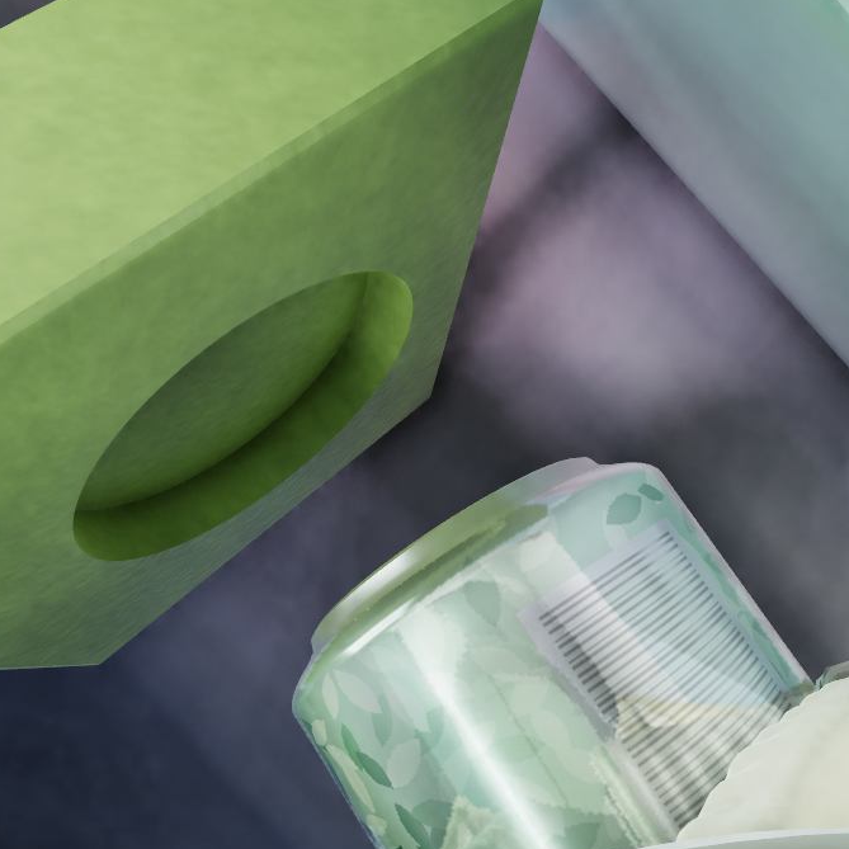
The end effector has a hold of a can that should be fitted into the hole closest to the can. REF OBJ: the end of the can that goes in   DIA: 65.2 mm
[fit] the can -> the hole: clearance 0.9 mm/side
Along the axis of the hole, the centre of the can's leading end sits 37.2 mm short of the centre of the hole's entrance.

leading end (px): (454, 552)
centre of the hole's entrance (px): (265, 427)
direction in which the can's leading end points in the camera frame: [-0.55, -0.83, 0.11]
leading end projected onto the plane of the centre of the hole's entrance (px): (293, 375)
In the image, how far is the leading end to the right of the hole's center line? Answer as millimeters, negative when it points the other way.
9.1
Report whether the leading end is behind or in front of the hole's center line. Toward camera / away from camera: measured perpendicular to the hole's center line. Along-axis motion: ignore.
in front
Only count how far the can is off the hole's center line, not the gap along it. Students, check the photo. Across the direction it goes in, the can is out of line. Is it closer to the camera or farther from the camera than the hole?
Closer
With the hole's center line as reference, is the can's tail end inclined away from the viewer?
no
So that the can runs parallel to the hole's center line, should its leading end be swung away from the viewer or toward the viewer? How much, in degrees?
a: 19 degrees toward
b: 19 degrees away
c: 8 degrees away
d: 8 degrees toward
d
